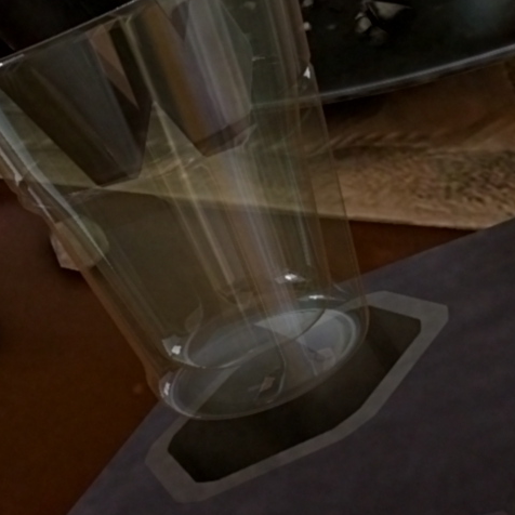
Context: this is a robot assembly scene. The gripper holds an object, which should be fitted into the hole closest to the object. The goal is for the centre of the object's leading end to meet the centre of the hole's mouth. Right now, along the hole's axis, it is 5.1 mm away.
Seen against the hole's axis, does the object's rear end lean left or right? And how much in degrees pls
8 deg right
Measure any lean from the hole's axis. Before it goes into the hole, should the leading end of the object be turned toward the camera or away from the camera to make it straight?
toward
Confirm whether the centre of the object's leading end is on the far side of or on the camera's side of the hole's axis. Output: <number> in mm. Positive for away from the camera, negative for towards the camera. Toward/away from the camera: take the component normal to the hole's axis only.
2.9
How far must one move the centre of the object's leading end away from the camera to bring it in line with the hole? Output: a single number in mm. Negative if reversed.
-2.9
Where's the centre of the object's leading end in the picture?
x=264, y=359
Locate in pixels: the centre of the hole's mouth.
x=288, y=387
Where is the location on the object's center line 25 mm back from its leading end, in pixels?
x=203, y=222
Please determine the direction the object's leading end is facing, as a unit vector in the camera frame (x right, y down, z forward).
[0.41, 0.87, 0.27]
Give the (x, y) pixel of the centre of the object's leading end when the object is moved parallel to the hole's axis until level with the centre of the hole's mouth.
x=281, y=384
